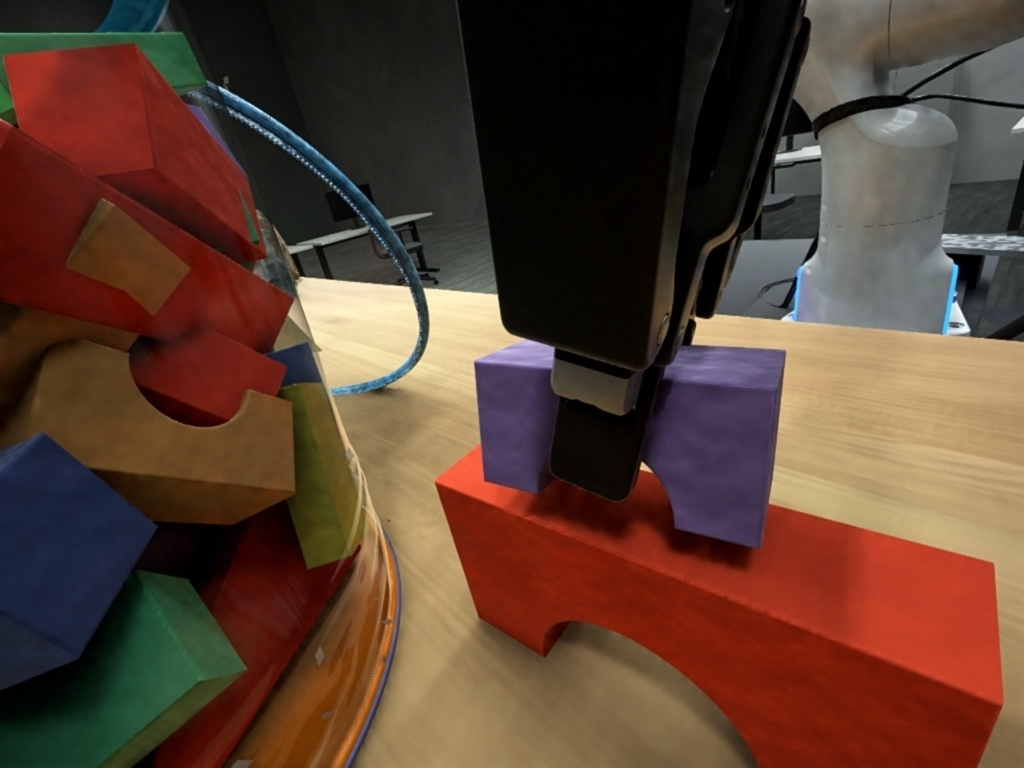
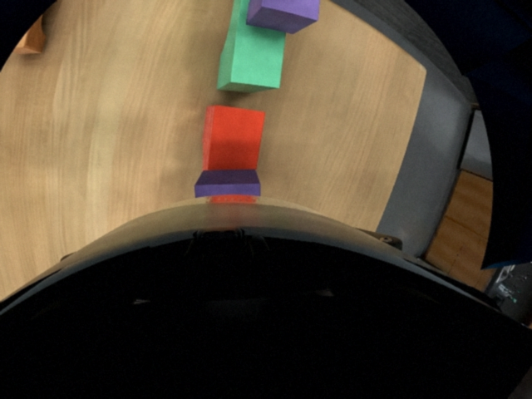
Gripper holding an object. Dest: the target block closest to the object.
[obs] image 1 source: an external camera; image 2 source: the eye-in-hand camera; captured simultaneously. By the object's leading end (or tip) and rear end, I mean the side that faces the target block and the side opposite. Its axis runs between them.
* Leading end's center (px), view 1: (623, 480)
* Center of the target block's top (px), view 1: (644, 511)
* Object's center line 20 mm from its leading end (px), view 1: (624, 416)
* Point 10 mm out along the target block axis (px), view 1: (642, 484)
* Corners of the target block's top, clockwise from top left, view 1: (431, 481), (496, 430), (996, 560), (1007, 710)
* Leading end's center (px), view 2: (230, 219)
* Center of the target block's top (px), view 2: (227, 207)
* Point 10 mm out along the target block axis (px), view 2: (230, 212)
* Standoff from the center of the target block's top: 10.4 mm
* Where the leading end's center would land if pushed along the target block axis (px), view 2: (228, 213)
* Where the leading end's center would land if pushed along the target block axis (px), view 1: (626, 508)
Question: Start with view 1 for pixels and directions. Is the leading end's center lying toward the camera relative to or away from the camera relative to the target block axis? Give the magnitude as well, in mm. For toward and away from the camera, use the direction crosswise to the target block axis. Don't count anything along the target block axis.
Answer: Away, 1.8 mm
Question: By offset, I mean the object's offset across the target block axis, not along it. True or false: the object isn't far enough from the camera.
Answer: False
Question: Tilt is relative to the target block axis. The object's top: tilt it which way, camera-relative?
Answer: Toward the camera.
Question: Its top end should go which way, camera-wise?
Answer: Toward the camera.
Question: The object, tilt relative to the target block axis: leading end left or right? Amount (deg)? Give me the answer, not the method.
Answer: Left, 5.9°
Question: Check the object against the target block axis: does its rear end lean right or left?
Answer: Right
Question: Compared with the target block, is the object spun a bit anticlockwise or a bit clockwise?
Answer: anticlockwise
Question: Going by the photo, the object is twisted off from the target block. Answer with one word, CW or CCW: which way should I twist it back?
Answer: CW
